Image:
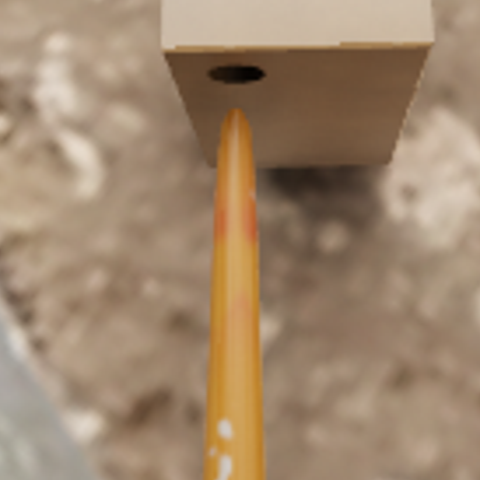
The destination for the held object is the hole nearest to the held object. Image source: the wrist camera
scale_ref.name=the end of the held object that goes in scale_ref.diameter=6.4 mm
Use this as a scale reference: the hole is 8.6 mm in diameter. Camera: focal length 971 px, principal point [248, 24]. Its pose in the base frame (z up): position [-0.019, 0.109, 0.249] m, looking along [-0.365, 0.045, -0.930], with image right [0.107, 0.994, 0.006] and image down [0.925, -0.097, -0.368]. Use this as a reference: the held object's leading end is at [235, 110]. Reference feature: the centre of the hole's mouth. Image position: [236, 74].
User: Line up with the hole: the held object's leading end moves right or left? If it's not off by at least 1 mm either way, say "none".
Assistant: none

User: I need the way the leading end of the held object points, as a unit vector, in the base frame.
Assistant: [-0.99, 0.11, -0.01]

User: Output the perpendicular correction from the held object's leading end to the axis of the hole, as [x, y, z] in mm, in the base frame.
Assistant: [0.0, 0.1, 7.9]

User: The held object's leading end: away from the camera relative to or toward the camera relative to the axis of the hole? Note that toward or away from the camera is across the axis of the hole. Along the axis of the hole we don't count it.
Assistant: away

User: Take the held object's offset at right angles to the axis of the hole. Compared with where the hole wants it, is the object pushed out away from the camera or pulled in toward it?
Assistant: Pushed out

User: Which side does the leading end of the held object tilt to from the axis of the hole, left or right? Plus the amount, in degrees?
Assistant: 0 deg

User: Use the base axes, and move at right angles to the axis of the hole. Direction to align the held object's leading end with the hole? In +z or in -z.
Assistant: +z

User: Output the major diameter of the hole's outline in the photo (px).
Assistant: 58 px

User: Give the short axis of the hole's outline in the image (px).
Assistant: 18 px

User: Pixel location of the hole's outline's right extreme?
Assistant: [265, 74]

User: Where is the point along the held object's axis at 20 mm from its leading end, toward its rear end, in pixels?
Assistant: [235, 240]

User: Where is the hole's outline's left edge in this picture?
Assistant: [207, 74]

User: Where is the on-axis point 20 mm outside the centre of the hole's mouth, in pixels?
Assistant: [236, 208]

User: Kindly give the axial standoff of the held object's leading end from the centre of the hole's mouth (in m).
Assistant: 0.0032 m

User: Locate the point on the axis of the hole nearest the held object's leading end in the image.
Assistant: [236, 94]

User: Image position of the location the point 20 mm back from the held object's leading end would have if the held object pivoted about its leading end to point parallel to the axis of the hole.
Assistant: [235, 240]

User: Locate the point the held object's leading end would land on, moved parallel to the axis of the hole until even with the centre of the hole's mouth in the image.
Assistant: [235, 90]

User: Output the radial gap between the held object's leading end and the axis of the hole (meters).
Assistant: 0.0079 m
